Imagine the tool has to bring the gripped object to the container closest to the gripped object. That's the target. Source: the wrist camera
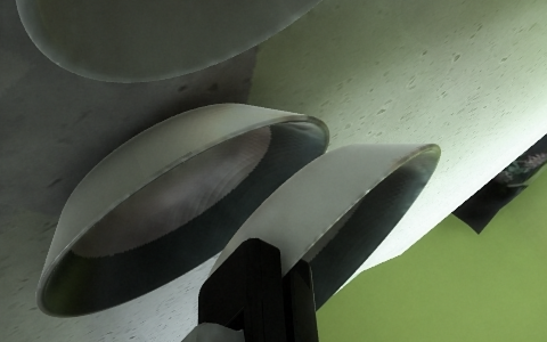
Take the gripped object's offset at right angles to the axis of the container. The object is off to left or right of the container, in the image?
Right
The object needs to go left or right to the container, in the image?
Left
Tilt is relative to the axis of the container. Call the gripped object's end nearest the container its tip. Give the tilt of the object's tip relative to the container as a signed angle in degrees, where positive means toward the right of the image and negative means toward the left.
-11.0°
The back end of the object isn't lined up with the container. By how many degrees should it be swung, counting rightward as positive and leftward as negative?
-11.0°
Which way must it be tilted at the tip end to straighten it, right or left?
right
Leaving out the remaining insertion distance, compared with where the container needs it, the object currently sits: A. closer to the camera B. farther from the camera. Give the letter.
A
